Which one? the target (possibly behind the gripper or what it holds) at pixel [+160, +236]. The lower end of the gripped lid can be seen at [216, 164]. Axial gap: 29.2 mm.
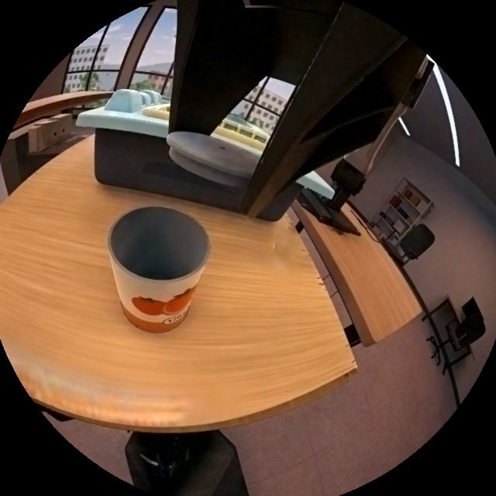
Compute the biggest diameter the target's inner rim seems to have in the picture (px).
98
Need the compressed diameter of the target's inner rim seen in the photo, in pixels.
73
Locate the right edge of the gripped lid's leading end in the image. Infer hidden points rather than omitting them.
[260, 179]
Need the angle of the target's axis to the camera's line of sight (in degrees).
45.8
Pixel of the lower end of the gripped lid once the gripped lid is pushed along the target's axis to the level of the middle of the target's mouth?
[197, 216]
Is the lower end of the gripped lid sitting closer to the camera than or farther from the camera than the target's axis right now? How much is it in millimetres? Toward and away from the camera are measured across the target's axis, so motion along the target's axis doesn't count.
19.9 mm farther
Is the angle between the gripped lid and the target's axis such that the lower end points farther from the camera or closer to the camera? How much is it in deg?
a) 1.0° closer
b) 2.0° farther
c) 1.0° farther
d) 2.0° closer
d
